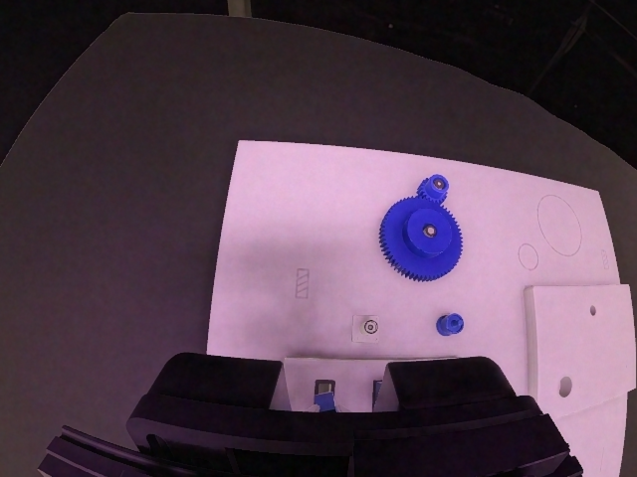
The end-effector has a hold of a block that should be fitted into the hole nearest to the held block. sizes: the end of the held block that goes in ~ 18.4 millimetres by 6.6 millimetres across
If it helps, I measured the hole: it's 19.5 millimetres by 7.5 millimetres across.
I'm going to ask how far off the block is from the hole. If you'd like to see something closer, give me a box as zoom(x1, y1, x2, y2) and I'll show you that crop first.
zoom(280, 360, 380, 460)
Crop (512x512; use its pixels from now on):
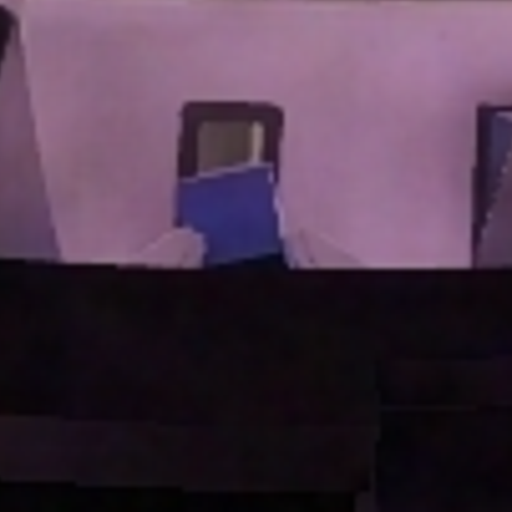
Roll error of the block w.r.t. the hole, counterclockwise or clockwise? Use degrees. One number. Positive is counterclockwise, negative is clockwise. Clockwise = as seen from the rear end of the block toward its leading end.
14
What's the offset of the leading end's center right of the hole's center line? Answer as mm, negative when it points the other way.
0.2
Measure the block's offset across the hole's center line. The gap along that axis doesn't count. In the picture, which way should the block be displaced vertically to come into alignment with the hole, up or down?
Up
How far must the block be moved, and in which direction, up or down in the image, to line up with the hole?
2.6 mm up
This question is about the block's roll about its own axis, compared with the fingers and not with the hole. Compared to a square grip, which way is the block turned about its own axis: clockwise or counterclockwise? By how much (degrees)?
Counterclockwise, 13 degrees
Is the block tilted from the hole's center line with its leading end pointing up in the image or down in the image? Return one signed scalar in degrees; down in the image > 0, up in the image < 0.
-3
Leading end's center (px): (243,247)
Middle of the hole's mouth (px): (227,201)
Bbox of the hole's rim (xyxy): [191, 121, 263, 280]
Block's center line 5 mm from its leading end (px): (244,258)
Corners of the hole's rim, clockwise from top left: (199,121), (263,123), (255,280), (191,279)
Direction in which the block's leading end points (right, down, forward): [0.02, 0.30, 0.95]
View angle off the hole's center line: 10 degrees
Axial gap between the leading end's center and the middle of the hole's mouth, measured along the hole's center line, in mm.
Unclear when looking along the axis: about 3 to 24 mm. A side view would help.
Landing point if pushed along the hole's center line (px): (229,222)
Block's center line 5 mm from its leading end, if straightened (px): (248,255)
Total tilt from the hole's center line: 6 degrees
